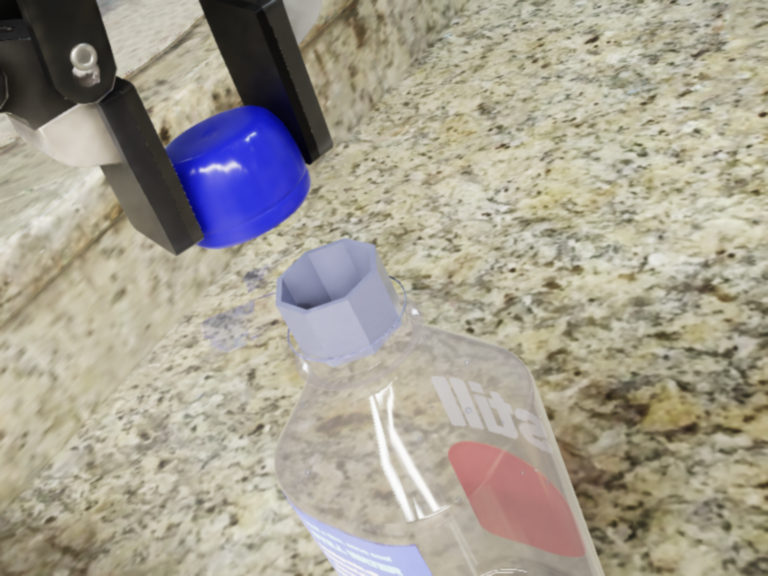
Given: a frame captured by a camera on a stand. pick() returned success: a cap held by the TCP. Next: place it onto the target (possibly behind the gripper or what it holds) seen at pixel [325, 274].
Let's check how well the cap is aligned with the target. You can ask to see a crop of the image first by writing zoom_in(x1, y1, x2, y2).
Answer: zoom_in(110, 70, 430, 390)
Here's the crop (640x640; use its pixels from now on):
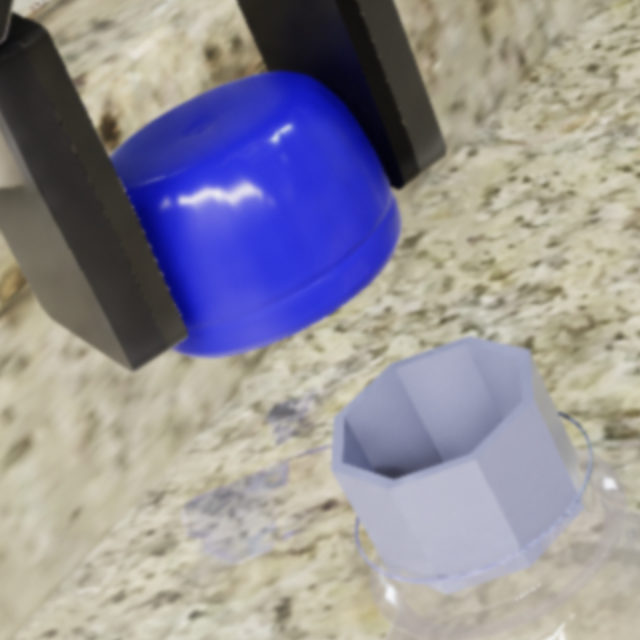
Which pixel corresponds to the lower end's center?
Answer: (283, 282)
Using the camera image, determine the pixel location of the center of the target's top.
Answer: (430, 408)
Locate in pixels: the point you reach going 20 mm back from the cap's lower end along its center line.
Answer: (201, 131)
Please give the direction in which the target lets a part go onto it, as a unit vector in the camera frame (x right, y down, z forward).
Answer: [0.34, 0.75, 0.57]
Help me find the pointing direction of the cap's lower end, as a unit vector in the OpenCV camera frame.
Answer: [0.37, 0.78, 0.51]
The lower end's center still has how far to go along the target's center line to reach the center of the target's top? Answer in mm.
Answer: 16.6 mm
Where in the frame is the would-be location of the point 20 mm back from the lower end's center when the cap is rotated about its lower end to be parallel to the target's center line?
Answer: (204, 135)
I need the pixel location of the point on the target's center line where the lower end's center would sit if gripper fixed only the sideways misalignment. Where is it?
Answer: (372, 294)
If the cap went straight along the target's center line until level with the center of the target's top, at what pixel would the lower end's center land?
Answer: (343, 391)
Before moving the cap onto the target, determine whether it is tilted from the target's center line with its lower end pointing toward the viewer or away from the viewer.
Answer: Toward
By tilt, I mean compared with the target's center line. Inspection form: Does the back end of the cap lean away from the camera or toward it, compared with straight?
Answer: The back end leans 4° away from the camera.
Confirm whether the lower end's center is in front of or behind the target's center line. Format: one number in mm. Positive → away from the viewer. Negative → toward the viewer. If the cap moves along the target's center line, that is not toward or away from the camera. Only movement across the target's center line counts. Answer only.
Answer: 12.4
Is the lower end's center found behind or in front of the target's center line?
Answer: Behind
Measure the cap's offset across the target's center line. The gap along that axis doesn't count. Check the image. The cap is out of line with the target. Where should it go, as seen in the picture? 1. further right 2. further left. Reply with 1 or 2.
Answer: 1
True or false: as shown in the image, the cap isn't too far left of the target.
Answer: False
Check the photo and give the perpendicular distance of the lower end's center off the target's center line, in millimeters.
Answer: 14.9 mm
